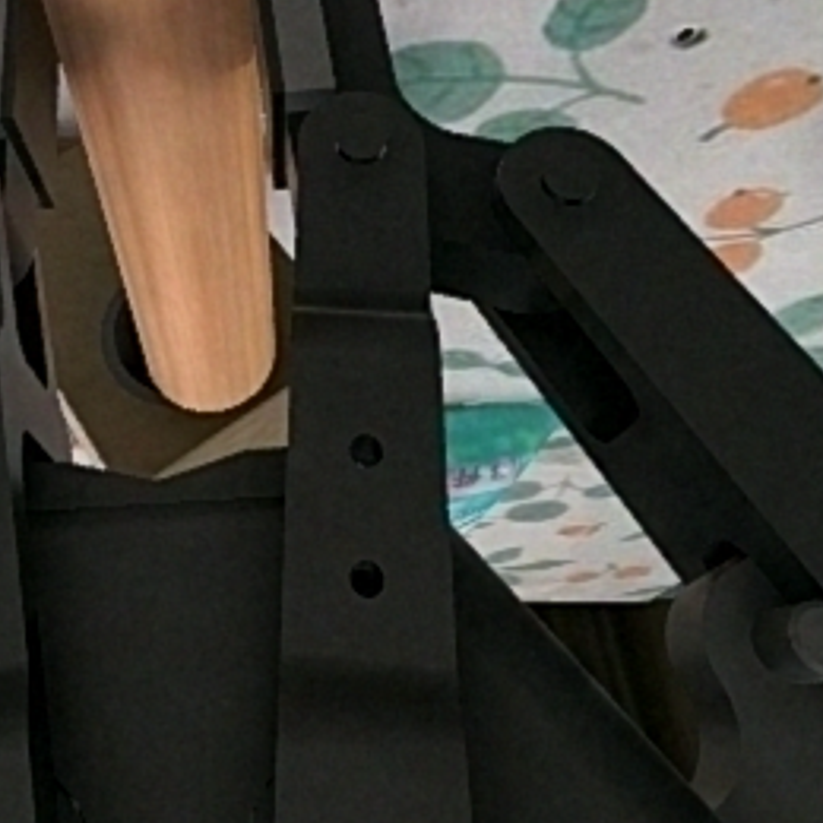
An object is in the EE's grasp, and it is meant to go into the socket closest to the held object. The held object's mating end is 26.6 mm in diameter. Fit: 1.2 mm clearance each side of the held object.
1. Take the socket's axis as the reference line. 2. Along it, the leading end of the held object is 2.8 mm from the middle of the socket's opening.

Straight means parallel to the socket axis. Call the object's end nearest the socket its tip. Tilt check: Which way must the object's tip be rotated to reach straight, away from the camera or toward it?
The tip must be rotated 2° away from the camera.

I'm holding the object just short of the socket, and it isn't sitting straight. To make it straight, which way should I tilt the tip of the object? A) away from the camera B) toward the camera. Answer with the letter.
A

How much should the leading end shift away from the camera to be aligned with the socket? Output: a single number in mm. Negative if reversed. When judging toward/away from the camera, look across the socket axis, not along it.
+8

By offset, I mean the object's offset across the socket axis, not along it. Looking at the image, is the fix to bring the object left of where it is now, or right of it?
The fix is to bring it left.

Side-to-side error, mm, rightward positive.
5 mm

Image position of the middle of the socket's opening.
[180, 328]

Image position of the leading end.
[210, 351]

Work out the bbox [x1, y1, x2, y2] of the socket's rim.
[113, 268, 249, 393]

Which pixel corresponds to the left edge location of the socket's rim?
[113, 342]

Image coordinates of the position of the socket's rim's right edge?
[248, 315]

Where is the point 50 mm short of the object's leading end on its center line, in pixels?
[185, 212]

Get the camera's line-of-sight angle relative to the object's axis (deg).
27 degrees

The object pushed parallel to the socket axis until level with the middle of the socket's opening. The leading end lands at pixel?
[211, 357]

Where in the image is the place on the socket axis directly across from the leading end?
[179, 322]

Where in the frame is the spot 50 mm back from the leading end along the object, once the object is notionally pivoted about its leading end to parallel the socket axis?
[186, 218]
